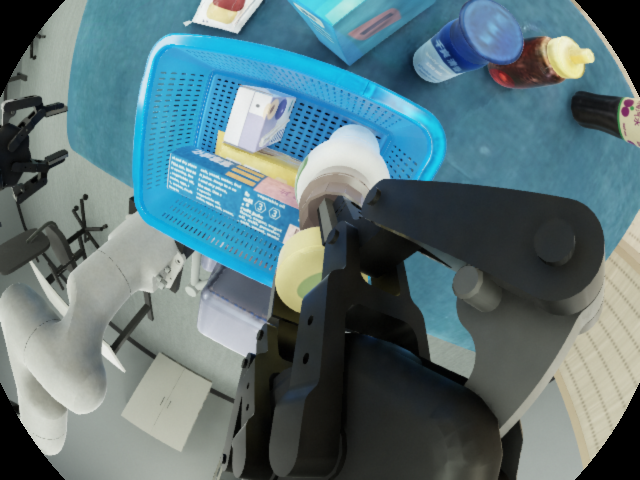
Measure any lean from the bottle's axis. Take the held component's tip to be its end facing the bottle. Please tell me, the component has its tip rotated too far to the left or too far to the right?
Too far to the left.
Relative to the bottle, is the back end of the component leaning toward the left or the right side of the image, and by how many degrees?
Toward the right side, 13 degrees
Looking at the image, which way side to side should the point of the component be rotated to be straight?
Right
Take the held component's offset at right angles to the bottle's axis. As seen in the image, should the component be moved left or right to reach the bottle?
Right
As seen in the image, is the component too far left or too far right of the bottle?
Too far left
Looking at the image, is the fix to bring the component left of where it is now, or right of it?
The fix is to bring it right.
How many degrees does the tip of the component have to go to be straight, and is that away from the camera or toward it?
4°, toward the camera
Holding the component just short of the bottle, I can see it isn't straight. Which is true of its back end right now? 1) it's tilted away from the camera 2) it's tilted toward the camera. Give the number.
2
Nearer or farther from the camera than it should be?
farther
